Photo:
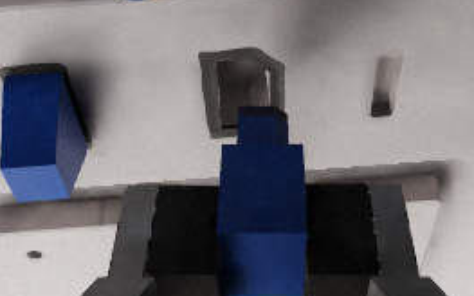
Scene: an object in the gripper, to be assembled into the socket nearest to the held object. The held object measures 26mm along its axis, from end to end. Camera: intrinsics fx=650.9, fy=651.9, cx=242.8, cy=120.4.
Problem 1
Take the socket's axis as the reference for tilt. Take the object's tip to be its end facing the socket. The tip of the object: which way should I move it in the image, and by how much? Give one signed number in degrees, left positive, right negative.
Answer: 5°
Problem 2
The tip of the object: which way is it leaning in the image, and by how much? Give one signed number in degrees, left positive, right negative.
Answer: -5°
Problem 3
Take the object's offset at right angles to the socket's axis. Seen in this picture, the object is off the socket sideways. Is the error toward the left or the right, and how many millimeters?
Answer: Toward the right, 3 mm
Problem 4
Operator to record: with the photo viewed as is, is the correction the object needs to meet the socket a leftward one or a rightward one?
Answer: Leftward
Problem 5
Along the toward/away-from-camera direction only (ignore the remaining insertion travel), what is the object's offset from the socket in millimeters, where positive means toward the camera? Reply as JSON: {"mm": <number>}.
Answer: {"mm": 3}
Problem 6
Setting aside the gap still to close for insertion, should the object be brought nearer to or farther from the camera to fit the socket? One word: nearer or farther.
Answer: farther
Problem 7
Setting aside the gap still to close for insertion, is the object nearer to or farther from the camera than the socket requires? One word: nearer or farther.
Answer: nearer
